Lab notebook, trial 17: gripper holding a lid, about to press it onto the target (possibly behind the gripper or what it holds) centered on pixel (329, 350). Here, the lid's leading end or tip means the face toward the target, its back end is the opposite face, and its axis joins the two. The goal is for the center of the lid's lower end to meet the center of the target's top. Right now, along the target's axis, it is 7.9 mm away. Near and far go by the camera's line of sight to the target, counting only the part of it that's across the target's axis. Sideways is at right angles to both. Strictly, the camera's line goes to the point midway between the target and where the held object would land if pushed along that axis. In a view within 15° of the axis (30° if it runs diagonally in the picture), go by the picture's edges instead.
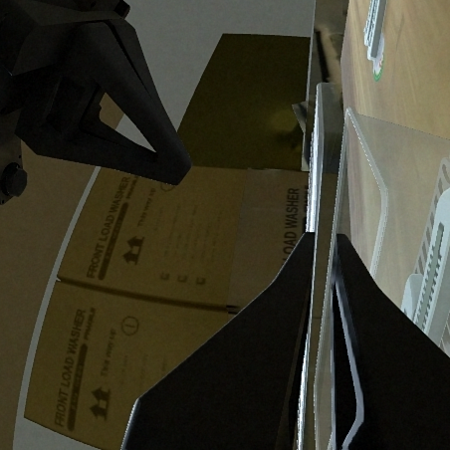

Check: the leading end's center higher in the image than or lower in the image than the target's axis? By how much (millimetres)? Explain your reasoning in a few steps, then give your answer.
Leading end at (317, 336), target at (329, 350)
Gap along the axis ≈ 7.9 mm
Pushed straight on, it lands at (330, 336)
Its miss has a component of 13.7 px up in the image
Scale that way ≈ 1.53 px/mm
Offset = 13.7 / 1.53 = 9.0 mm
So: higher, 9.0 mm
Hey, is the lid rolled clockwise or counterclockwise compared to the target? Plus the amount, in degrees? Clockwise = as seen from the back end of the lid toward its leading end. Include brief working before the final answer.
Across its leading end, its midline runs from (317, 278) to (318, 415)
Matched to the target, that would run from (317, 277) to (318, 416)
So it's rolled about 1° counterclockwise
So: counterclockwise, 1°
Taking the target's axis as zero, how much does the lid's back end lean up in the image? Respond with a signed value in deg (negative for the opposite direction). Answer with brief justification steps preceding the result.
Leading end at (317, 336)
10 mm back along its center line: (301, 335)
If it were straight, that would be at (301, 335)
The difference has a component of 0.2 px up in the image
At about 1.56 px/mm, that's 0.2 / 1.56 = 0.1 mm
Its back end leans asin(0.1 / 10) = 1° that way, so its leading end points down in the image
So: 1
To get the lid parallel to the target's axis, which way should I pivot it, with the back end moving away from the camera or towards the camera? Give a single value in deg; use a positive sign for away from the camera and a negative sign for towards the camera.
-1
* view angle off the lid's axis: 87°
